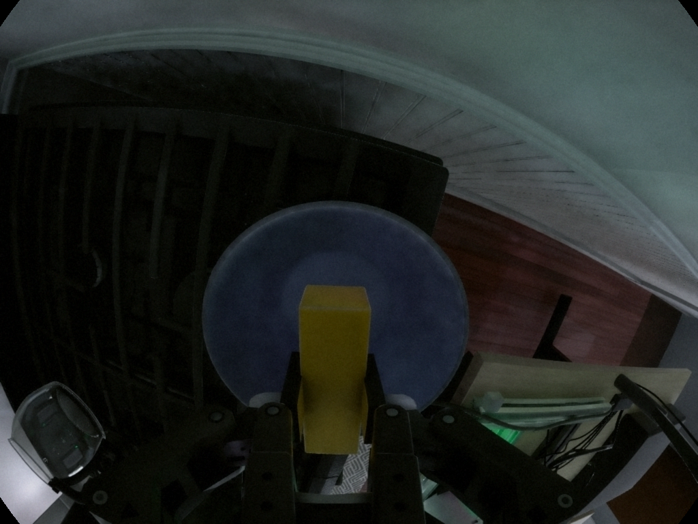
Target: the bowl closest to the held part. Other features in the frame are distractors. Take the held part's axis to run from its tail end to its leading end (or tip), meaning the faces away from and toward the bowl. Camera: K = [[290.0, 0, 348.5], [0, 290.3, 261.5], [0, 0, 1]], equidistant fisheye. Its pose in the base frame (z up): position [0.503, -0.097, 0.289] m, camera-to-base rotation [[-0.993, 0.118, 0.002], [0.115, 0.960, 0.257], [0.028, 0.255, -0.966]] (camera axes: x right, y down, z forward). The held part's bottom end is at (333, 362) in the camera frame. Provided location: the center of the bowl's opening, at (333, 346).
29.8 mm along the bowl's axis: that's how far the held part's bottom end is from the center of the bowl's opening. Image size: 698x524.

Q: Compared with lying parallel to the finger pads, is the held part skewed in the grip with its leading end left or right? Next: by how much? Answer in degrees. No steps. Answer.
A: right, 1.0°

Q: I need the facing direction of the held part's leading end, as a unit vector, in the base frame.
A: [0.00, 0.03, -1.00]

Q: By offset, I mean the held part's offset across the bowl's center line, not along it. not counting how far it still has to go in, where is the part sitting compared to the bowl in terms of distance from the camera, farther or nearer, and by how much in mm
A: nearer, 8.6 mm

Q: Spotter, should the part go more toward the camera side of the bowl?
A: No

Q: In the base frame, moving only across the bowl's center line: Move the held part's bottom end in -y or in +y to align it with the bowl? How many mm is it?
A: +y, 8.5 mm

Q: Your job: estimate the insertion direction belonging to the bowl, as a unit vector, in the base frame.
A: [0.00, 0.00, -1.00]

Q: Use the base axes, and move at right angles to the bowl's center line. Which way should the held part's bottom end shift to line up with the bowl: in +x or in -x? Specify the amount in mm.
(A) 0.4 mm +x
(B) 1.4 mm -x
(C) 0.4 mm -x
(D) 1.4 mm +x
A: D
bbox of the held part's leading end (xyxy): [306, 284, 365, 420]
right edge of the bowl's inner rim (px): (462, 345)
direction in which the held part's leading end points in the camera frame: [-0.03, -0.23, 0.97]
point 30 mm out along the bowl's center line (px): (332, 376)
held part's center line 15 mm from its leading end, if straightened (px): (332, 380)
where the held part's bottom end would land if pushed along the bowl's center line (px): (334, 333)
